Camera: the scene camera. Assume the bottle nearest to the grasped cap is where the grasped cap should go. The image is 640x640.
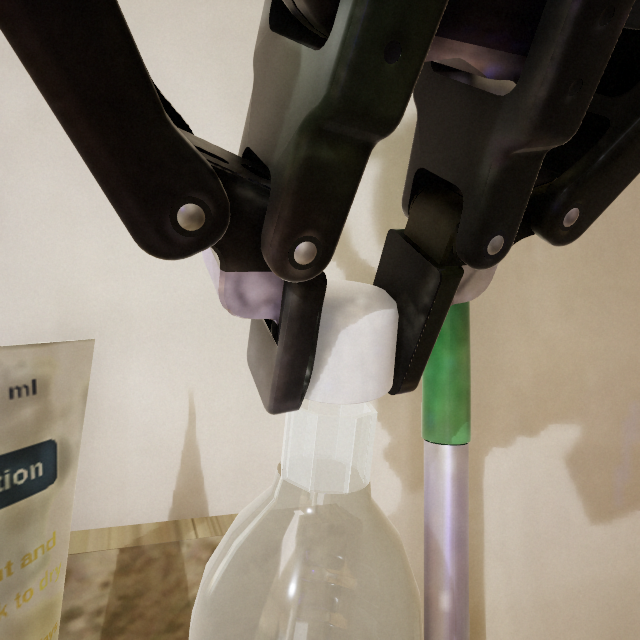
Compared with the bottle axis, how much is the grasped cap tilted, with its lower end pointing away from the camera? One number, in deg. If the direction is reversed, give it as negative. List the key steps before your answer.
If it were straight, the grasped cap would be seen about 78° from end-on
It's seen about 65° from end-on
Its tail end leans 78 - 65 = 13° nearer to the camera, so its lower end points further from the camera
Answer: 13
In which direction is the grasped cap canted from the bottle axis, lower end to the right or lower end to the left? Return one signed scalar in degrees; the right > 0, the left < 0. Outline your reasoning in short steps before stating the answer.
Lower end at (334, 377)
20 mm back along its center line: (339, 301)
If it were straight, that would be at (343, 298)
The difference has a component of 3.5 px to the left
At about 4.12 px/mm, that's 3.5 / 4.12 = 0.8 mm
Its tail end leans asin(0.8 / 20) = 2° that way, so its lower end points to the right
Answer: 2
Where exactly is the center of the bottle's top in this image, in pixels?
(331, 403)
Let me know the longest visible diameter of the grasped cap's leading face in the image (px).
115
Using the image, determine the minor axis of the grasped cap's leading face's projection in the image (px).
49
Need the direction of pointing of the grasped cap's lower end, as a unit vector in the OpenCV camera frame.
[-0.05, 0.95, 0.31]
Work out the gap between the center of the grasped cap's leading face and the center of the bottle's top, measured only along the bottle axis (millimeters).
6.5
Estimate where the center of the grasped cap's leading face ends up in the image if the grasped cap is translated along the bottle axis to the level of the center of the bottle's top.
(332, 403)
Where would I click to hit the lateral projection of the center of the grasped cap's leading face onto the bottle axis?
(334, 378)
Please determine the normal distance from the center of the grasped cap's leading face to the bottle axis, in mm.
0.7
